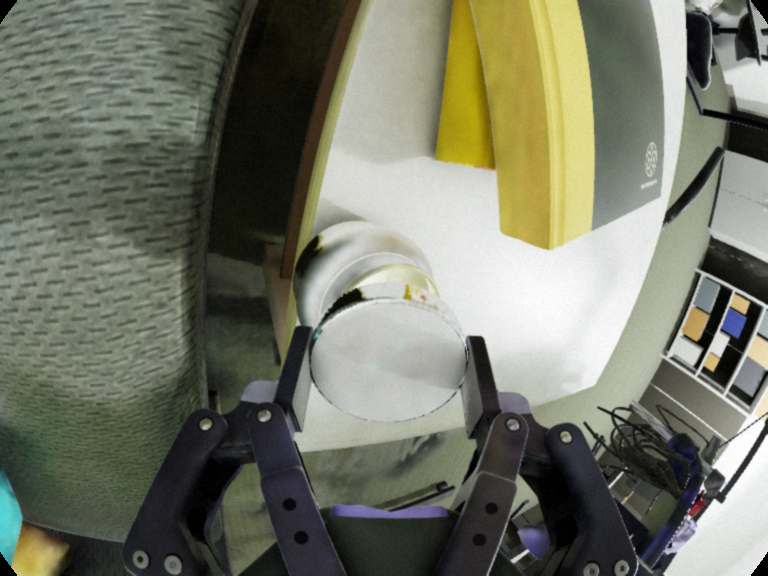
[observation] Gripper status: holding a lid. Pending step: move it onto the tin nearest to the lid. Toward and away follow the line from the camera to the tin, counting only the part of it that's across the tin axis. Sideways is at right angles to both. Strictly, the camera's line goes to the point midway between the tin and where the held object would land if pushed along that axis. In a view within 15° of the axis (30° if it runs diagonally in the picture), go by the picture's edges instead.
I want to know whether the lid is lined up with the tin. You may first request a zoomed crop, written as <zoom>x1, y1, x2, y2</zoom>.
<zoom>230, 180, 530, 480</zoom>
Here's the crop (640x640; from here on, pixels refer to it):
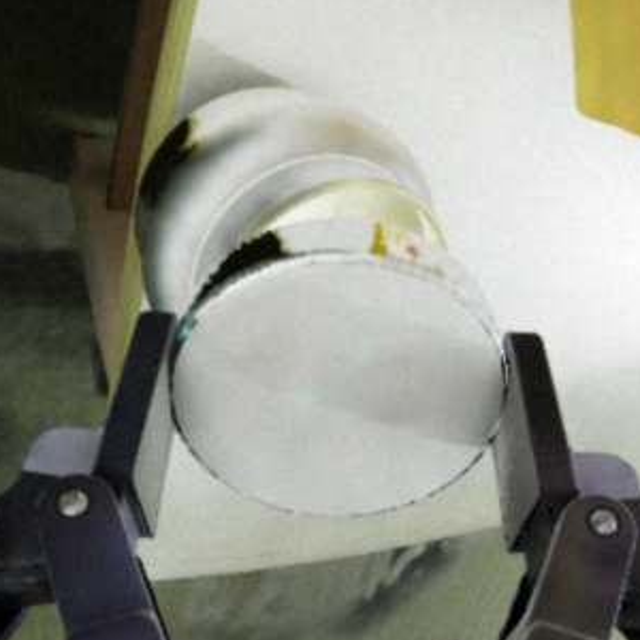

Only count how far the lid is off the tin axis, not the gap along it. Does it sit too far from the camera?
No.

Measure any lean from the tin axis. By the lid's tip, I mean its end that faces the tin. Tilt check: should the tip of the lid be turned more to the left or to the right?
left

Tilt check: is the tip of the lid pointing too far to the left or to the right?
right

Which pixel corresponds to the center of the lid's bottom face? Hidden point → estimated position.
(337, 363)

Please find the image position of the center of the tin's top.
(341, 307)

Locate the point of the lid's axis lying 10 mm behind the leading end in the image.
(338, 395)

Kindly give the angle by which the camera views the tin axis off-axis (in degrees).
39

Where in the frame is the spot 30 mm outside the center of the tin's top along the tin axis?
(406, 383)

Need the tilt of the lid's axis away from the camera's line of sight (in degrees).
37

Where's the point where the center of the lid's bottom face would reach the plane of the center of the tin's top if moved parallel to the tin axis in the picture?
(301, 315)

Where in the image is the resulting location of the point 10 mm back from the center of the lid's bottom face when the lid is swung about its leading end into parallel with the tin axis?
(359, 392)

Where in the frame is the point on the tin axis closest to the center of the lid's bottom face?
(381, 353)
